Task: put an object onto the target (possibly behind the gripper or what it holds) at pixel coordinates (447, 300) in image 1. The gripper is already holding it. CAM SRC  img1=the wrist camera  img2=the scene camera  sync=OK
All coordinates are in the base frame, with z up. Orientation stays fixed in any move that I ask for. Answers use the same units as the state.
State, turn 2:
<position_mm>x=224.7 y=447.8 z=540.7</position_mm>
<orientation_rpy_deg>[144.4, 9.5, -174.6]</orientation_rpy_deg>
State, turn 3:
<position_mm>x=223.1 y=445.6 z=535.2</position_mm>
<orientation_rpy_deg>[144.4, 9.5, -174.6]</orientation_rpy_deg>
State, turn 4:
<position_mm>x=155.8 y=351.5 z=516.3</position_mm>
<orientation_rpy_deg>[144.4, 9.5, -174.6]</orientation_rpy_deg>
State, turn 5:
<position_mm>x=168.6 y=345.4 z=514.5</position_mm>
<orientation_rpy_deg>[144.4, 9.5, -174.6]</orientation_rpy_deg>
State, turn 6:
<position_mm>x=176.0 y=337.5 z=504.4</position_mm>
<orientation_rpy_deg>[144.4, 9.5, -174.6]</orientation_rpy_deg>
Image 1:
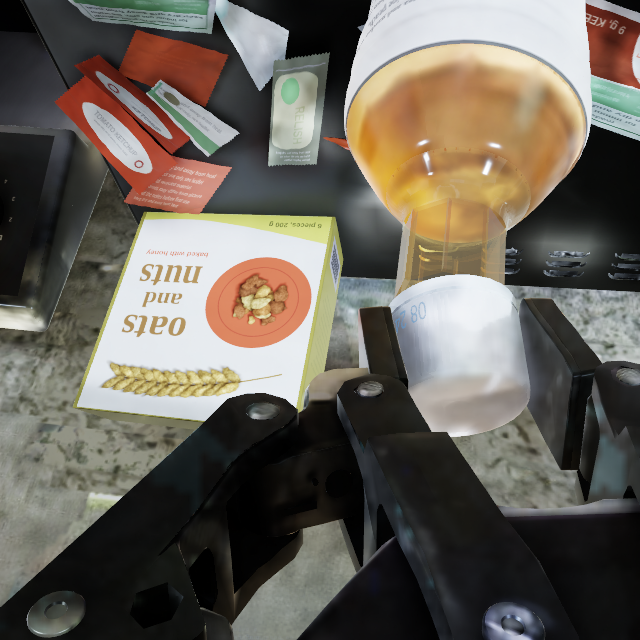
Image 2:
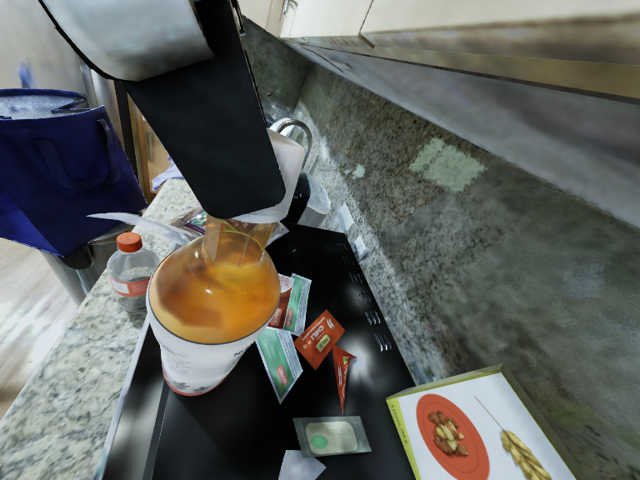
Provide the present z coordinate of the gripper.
504.4
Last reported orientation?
[144.4, 9.5, -174.6]
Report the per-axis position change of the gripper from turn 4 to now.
x=20.2 y=-14.0 z=-11.9
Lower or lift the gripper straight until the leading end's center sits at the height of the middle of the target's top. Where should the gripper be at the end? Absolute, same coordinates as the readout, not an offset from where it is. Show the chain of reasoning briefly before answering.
Now at x=176.0 y=337.5 z=504.4
Move by x=0.0 y=0.0 z=-4.3
x: 176.0 + 0.0 = 176.0
y: 337.5 + 0.0 = 337.5
z: 504.4 - 4.3 = 500.1
Answer: x=176.0 y=337.5 z=500.1
